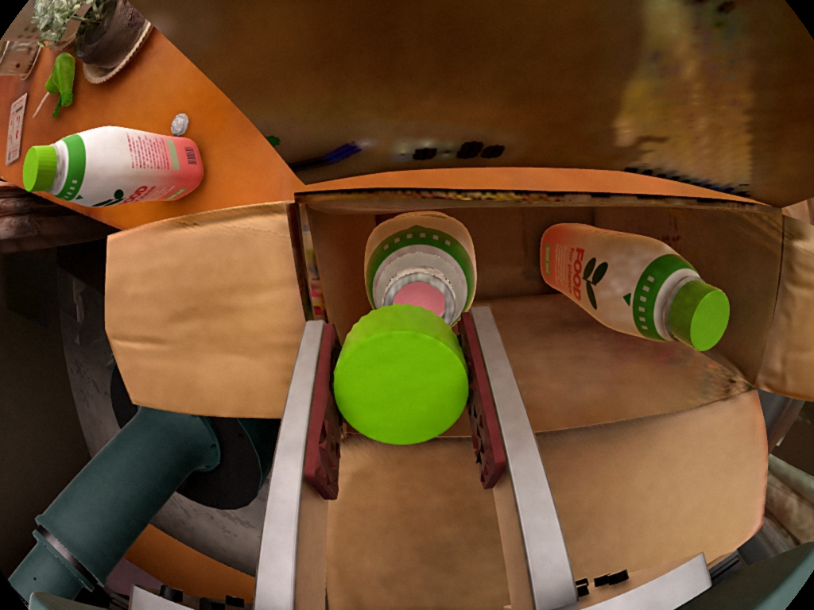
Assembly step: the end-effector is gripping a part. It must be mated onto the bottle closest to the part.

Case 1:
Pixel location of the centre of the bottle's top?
[419, 307]
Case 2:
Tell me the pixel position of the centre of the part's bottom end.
[401, 361]
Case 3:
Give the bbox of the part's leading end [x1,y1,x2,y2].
[342, 303, 461, 410]
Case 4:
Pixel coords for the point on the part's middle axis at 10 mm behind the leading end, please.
[401, 380]
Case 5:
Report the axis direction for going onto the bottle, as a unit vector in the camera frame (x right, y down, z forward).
[0.05, -0.30, 0.95]
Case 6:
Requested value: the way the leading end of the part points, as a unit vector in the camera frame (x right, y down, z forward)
[-0.01, -0.29, 0.96]
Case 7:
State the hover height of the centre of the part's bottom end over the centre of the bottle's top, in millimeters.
33.0
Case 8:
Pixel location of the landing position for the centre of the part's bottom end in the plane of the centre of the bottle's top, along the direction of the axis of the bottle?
[407, 319]
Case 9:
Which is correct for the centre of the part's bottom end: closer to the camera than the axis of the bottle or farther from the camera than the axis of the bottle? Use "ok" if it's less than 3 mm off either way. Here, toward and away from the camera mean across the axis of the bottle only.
Farther
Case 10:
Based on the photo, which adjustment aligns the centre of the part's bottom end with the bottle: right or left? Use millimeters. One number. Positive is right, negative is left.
3.6
